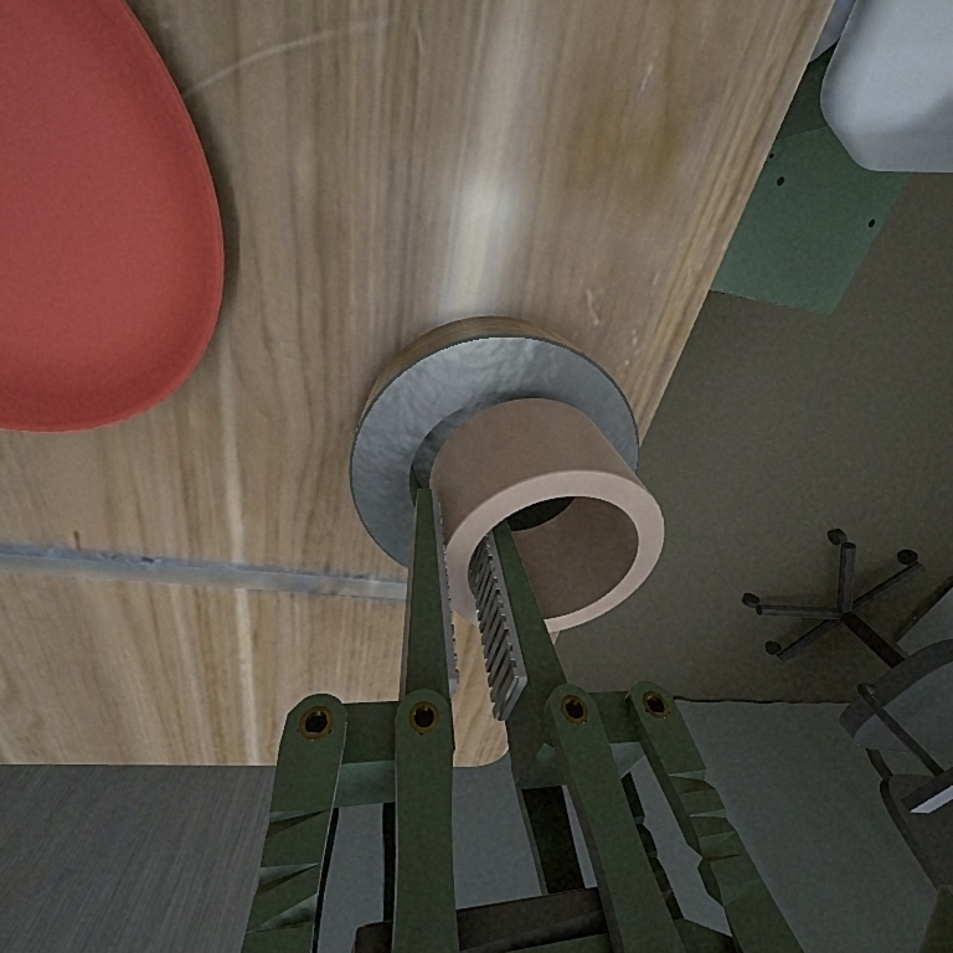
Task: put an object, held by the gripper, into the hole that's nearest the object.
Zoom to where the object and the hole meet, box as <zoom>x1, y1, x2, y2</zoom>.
<zoom>400, 270, 810, 680</zoom>
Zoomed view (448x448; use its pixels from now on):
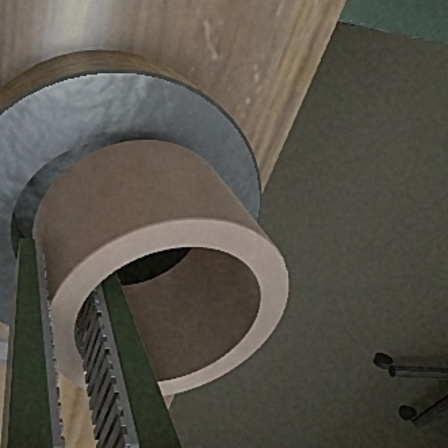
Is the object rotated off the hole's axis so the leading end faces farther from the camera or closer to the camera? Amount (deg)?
6° closer
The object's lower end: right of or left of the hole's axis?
Right
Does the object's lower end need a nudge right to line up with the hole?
No
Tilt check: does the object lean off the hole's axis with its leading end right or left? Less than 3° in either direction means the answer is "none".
none
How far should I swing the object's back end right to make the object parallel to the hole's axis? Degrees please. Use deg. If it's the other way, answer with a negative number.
-1
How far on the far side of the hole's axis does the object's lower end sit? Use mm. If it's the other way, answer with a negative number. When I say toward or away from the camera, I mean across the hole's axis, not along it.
-4.2
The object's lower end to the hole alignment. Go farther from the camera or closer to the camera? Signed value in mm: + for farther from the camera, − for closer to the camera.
4.2
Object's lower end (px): [131, 229]
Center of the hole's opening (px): [107, 232]
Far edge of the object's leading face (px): [150, 295]
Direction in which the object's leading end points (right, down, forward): [-0.15, -0.57, 0.81]
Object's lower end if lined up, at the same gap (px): [111, 245]
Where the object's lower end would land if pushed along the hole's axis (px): [126, 217]
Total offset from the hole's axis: 10.5 mm
